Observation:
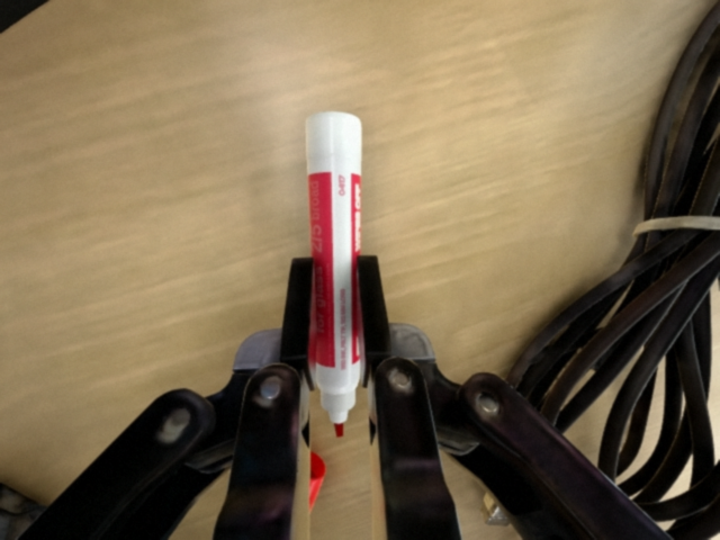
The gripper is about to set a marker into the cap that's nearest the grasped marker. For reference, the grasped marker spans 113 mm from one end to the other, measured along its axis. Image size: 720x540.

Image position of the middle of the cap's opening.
(310, 464)
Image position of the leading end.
(339, 434)
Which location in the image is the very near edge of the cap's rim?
(304, 476)
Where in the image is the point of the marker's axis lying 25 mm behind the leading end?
(338, 373)
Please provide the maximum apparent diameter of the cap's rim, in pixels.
31
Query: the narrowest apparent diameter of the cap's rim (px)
24
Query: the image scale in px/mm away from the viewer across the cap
1.7
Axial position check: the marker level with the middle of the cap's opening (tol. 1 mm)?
no
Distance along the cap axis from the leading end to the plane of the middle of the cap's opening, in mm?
31 mm
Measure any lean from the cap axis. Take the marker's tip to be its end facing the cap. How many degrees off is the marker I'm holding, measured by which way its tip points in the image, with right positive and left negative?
23°
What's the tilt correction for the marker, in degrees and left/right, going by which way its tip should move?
23° left
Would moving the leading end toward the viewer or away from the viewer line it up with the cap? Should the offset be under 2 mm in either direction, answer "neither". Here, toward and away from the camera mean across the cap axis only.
away
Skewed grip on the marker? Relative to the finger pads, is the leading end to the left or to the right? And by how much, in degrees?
1° left
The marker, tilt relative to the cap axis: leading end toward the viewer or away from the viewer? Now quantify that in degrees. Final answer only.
6° away
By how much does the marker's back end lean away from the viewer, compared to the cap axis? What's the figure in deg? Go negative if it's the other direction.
-6
